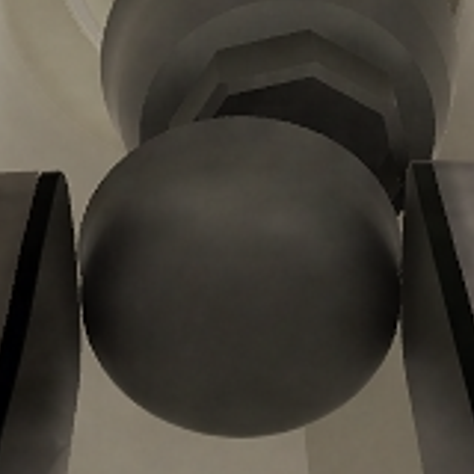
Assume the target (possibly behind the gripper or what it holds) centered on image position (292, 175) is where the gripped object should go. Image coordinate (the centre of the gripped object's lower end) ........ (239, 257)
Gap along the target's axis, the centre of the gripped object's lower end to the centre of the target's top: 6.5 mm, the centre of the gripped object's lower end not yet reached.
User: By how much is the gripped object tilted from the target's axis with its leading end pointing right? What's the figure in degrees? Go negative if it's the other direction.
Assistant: 1
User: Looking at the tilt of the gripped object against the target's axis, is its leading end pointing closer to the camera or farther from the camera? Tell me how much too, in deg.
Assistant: closer, 3 degrees
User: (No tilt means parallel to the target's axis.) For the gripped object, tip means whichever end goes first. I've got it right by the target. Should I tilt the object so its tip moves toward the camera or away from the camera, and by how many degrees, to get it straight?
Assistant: Tip away from the camera, 3°
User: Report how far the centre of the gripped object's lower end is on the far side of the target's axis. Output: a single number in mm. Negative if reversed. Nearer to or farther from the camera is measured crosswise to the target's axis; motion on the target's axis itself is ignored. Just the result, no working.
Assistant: 4.3
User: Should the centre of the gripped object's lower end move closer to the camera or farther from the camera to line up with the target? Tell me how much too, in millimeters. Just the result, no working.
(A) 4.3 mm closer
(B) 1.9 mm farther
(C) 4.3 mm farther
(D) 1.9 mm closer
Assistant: A
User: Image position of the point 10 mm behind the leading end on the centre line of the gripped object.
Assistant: (241, 328)
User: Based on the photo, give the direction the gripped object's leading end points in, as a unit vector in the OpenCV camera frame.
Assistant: [0.01, -0.39, 0.92]
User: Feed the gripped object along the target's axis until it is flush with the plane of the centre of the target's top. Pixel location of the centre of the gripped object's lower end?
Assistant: (237, 219)
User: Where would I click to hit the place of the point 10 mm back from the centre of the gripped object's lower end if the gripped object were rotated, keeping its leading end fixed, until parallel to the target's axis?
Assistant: (242, 323)
